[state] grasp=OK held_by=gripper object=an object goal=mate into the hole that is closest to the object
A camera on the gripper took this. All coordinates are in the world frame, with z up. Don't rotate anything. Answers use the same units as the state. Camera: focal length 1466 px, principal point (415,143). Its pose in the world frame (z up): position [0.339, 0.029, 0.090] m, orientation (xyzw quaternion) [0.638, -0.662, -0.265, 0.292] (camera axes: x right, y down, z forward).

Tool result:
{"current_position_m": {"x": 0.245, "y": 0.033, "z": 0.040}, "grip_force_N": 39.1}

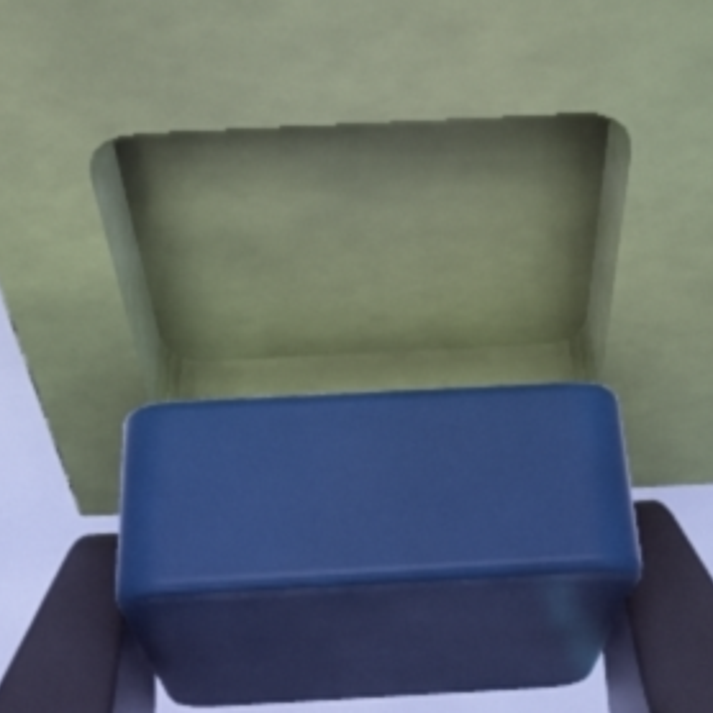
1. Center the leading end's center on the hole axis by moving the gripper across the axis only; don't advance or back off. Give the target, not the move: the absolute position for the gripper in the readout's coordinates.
{"x": 0.257, "y": 0.033, "z": 0.040}
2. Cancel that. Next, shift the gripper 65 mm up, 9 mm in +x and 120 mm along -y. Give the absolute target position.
{"x": 0.254, "y": -0.087, "z": 0.105}
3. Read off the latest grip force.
39.1 N
